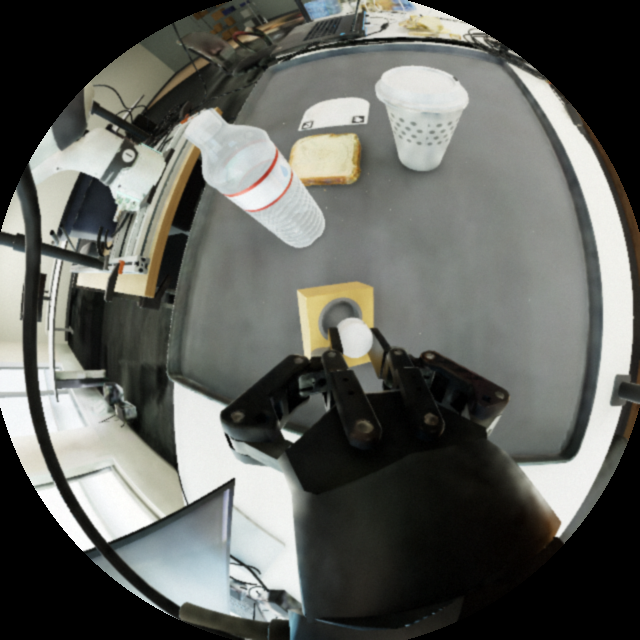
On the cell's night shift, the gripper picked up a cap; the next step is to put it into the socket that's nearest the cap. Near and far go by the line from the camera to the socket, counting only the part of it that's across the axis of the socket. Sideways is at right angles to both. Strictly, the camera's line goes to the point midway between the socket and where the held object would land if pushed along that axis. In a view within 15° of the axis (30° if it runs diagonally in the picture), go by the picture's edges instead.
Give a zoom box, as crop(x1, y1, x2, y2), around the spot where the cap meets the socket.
crop(300, 280, 400, 380)
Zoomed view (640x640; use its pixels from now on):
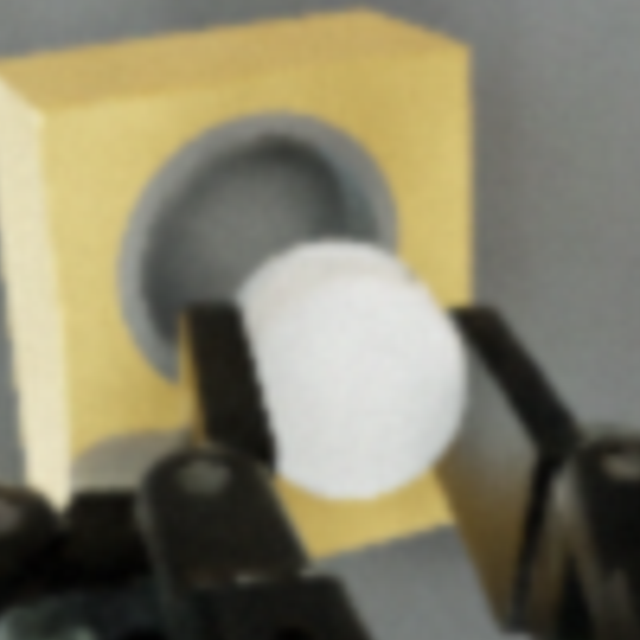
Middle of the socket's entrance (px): (263, 261)
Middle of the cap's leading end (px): (331, 352)
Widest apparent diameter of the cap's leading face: 229 px
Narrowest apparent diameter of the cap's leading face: 215 px
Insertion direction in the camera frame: [-0.30, -0.31, 0.90]
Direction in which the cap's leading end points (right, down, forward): [-0.05, -0.20, 0.98]
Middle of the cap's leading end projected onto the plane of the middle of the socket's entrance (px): (283, 311)
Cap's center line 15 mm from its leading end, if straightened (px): (388, 402)
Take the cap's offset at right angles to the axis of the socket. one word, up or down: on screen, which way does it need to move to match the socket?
up
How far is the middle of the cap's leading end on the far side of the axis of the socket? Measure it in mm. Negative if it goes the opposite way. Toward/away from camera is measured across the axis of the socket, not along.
6.9
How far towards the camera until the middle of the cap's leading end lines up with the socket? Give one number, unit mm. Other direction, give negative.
6.9
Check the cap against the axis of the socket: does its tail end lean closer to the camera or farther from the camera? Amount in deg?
Closer, 16°
